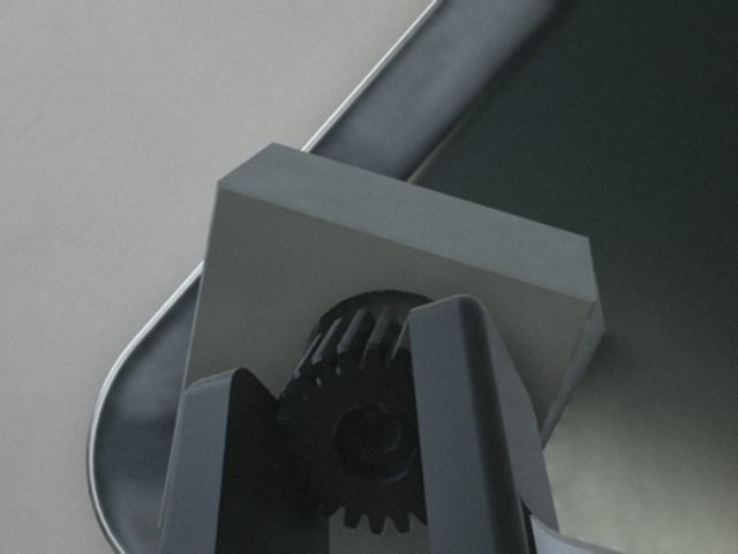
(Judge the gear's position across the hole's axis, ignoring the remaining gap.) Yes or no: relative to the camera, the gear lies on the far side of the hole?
No

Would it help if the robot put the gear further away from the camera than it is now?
Yes

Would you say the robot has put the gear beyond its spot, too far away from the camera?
No

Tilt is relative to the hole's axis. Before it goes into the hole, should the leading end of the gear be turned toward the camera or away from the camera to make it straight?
toward

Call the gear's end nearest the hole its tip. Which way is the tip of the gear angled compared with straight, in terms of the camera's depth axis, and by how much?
Away from the camera, 5.1°
